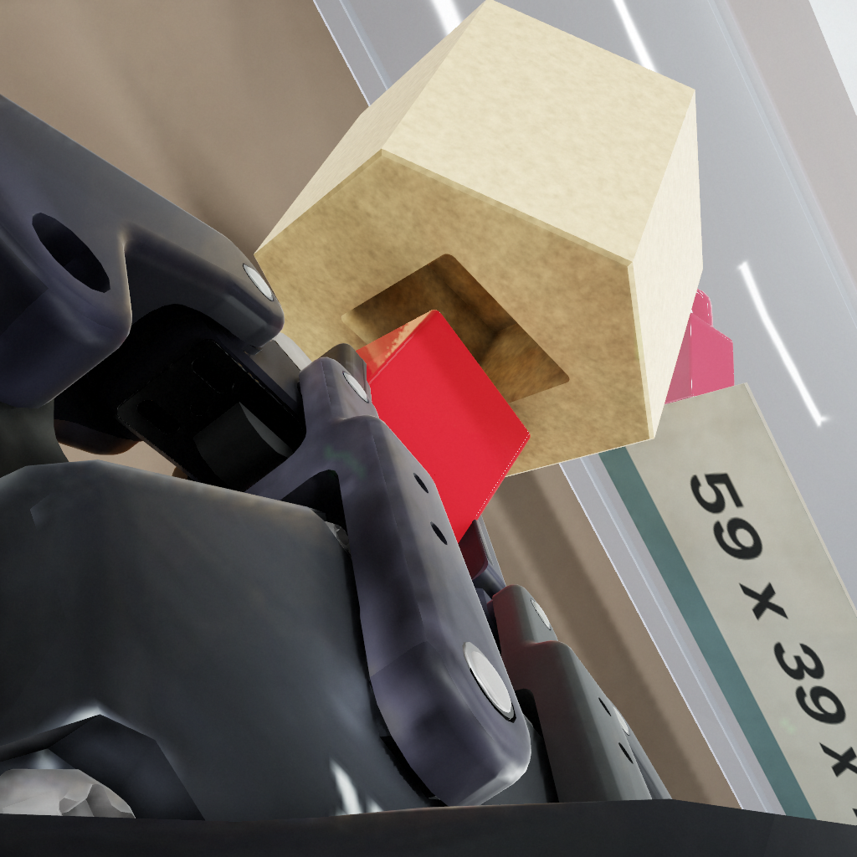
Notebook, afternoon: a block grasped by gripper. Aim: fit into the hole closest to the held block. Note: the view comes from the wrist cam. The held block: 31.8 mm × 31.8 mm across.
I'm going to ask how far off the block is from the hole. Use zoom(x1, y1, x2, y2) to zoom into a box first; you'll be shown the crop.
zoom(260, 230, 710, 680)
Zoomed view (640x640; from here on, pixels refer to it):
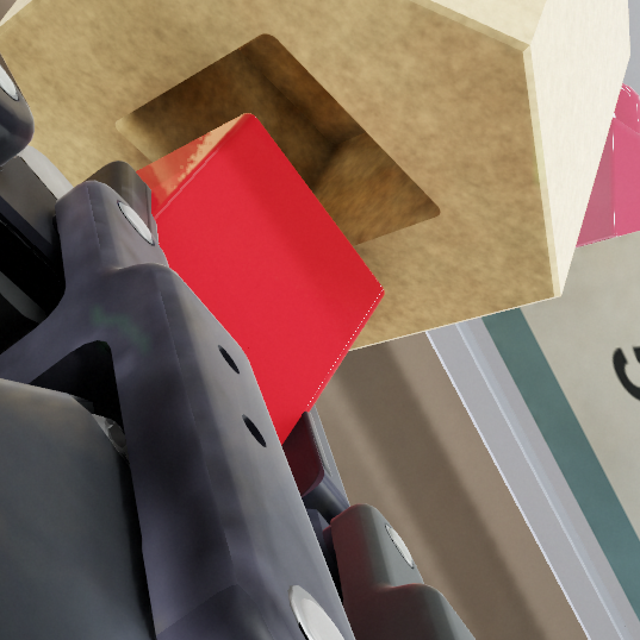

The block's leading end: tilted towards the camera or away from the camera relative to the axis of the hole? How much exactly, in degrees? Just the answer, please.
Away, 7°

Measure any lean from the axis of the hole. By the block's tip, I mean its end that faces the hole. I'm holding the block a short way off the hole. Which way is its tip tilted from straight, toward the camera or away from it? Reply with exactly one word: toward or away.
away

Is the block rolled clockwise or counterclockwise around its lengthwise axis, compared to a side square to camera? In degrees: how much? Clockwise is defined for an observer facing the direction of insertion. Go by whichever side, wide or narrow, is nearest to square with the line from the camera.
Clockwise, 20°

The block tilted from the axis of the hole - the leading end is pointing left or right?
Right

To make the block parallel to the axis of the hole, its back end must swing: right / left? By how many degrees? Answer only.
Right, 9°

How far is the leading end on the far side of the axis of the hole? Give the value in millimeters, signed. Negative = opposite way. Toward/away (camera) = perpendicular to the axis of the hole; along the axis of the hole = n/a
7

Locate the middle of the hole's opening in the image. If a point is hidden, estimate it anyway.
[271, 167]

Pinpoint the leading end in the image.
[244, 236]

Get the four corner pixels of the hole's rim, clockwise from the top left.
[111, 124], [268, 30], [445, 213], [274, 274]

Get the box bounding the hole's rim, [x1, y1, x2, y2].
[111, 30, 445, 274]

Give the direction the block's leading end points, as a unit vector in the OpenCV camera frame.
[0.48, -0.61, 0.63]

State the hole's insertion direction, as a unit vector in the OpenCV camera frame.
[0.37, -0.76, 0.54]

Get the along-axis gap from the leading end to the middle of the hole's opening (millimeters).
8 mm

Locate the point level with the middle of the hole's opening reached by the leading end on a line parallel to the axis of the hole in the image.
[264, 197]

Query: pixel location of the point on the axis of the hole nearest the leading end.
[251, 206]

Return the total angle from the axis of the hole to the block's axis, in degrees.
12°
